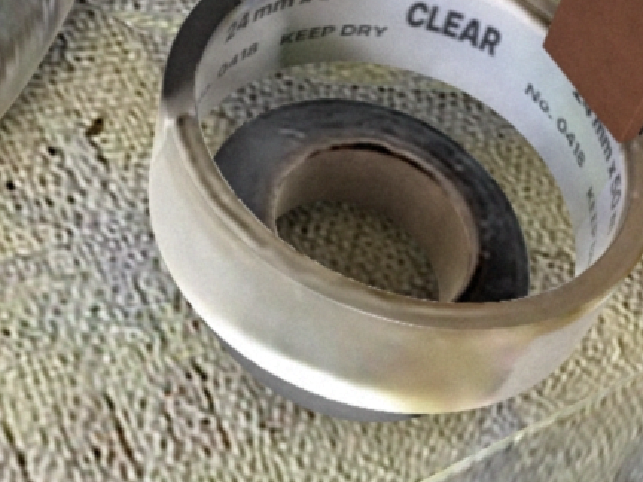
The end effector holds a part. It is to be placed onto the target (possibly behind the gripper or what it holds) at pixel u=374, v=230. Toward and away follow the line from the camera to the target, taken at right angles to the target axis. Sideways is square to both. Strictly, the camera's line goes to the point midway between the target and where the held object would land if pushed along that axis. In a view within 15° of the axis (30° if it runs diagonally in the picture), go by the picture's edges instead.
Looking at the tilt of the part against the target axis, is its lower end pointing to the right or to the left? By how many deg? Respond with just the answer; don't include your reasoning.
3° right

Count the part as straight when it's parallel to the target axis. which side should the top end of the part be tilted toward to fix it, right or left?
right

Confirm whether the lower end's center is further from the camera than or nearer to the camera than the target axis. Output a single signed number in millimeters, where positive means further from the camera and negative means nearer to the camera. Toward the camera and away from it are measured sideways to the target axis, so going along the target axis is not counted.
0.7

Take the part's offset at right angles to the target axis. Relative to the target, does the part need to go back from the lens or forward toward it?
Forward toward the lens, 0.7 mm.

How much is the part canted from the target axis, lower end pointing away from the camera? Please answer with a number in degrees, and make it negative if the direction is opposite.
-2

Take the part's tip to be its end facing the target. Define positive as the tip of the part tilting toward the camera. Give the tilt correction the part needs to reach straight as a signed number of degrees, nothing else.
-2

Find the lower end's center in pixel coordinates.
x=386, y=209

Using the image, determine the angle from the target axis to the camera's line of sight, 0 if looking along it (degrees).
38

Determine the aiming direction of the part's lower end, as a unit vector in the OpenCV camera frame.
[-0.27, 0.50, 0.82]

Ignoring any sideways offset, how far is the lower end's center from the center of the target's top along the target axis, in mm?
6.6 mm

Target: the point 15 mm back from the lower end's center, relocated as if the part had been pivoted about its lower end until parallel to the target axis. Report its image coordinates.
x=408, y=164

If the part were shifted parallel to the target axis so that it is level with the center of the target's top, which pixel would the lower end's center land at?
x=377, y=228
